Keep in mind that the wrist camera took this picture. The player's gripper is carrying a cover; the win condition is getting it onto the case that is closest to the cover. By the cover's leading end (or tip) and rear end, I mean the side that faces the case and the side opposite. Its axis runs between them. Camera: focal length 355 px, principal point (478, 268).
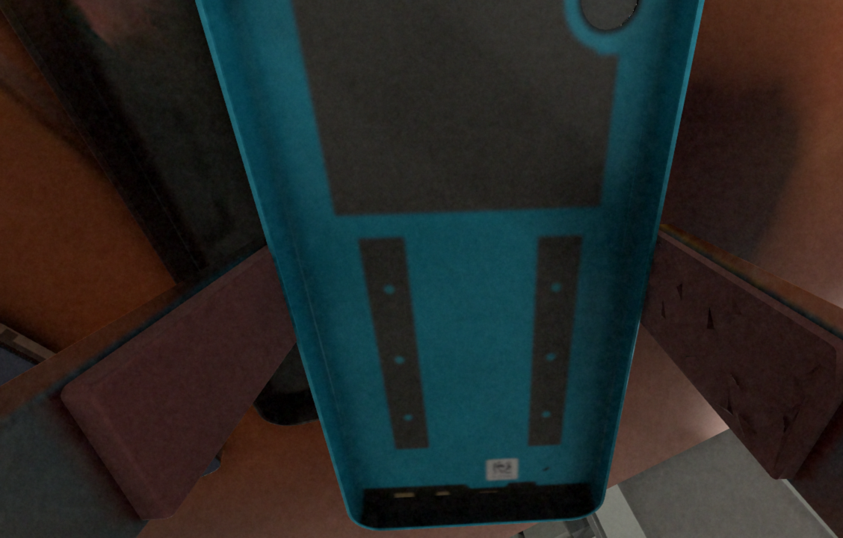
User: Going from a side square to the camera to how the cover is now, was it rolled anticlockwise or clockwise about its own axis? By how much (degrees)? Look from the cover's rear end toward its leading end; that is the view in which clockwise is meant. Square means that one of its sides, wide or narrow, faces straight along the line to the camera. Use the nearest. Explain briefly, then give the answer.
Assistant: Across its leading end, its midline runs from (302, 281) to (628, 269)
Square to the camera, that would run from (301, 278) to (628, 271)
So it's rolled about 1° anticlockwise
=> 1° anticlockwise
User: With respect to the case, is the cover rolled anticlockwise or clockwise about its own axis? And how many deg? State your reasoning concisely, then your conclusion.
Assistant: Across its leading end, its midline runs from (302, 281) to (628, 269)
Matched to the case, that would run from (302, 279) to (628, 270)
So it's rolled about 1° anticlockwise
=> 1° anticlockwise
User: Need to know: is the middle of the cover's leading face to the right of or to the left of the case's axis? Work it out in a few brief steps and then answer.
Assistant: Leading end at (467, 275), case at (329, 231)
Gap along the axis ≈ 28.2 mm
Pushed straight on, it lands at (443, 218)
Its miss has a component of 114.7 px to the right
Scale that way ≈ 3.62 px/mm
Offset = 114.7 / 3.62 = 31.7 mm
=> right
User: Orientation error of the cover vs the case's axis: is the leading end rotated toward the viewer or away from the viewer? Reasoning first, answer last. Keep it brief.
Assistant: Leading end at (467, 275)
10 mm back along its center line: (467, 296)
If it were straight, that would be at (479, 303)
The difference has a component of 7.4 px toward the viewer
At about 3.56 px/mm, that's 7.4 / 3.56 = 2.1 mm
Its rear end leans asin(2.1 / 10) = 12° that way, so its leading end points away from the viewer
=> away
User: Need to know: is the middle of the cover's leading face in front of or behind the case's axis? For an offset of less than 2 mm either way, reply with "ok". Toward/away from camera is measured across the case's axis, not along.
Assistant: ok
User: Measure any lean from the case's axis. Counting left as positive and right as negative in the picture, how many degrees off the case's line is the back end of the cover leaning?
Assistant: 13°
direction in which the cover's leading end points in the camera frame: [-0.04, -0.42, 0.90]
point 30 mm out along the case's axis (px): (322, 304)
